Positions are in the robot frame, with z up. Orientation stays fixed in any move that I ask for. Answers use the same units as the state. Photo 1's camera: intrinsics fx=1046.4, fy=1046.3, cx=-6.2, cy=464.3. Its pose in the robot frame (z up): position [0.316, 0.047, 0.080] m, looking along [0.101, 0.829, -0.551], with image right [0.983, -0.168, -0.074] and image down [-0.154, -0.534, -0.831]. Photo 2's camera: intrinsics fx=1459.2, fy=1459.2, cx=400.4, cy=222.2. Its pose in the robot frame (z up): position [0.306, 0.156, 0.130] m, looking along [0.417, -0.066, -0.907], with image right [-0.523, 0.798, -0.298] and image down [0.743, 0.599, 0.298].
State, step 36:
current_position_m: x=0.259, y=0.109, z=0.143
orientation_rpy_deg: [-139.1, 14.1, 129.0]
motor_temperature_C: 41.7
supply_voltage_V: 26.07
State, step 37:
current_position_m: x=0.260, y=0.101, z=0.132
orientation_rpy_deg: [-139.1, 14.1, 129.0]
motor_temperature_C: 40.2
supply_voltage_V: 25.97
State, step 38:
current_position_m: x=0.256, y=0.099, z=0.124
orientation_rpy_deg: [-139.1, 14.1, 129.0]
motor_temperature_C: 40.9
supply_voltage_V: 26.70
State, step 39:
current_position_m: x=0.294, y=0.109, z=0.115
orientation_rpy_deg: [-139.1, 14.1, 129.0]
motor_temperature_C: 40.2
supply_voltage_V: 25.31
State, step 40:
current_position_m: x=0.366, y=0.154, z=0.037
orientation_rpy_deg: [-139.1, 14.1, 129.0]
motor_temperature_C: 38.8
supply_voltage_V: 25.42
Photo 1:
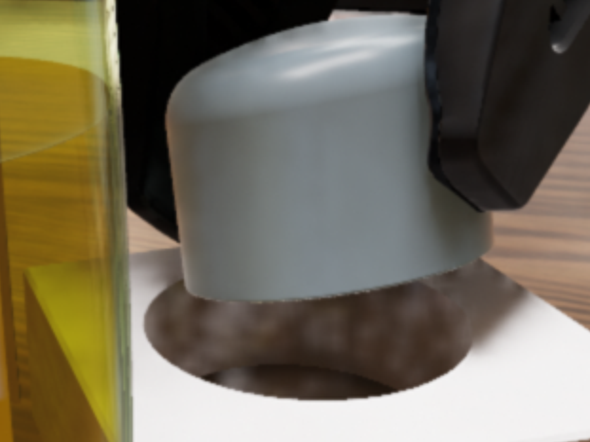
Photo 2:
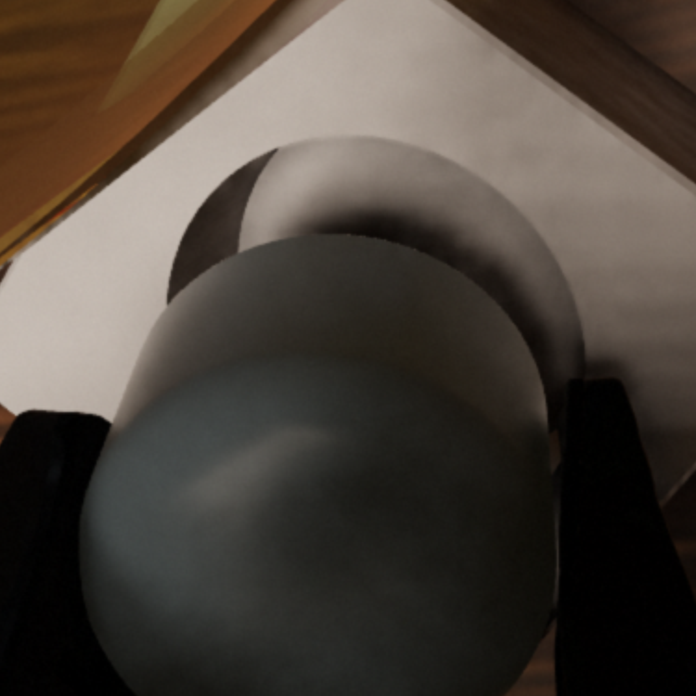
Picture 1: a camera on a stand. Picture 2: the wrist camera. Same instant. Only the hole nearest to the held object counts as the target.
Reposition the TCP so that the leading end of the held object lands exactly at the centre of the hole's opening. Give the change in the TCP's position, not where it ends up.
x=-0.004, y=-0.002, z=-0.006

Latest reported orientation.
[-139.1, 14.1, 129.0]
